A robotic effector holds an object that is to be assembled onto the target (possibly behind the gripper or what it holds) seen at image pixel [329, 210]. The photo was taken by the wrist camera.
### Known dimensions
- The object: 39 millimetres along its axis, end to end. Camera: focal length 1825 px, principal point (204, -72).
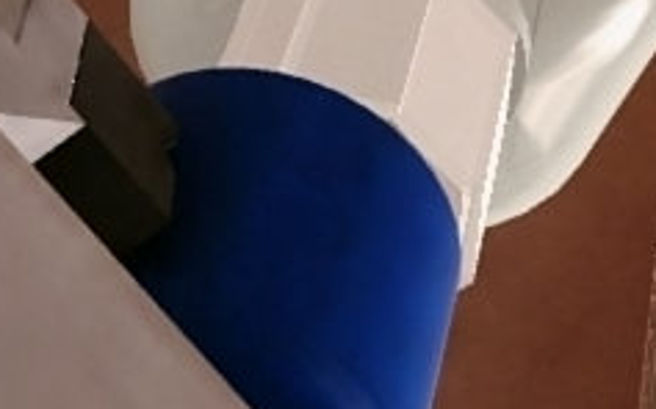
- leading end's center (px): (266, 227)
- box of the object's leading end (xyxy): [79, 61, 462, 376]
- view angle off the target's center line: 43°
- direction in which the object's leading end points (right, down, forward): [0.26, -0.49, 0.83]
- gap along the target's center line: 3.3 mm
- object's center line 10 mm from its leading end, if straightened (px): (232, 322)
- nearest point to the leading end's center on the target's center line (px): (320, 239)
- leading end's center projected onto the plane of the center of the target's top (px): (276, 197)
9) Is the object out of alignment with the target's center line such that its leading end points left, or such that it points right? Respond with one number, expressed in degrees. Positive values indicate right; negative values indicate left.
1
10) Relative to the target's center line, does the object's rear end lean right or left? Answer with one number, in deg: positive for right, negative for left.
-1
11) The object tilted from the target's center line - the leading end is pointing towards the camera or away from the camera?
away
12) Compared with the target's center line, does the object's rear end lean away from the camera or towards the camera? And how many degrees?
towards, 2°
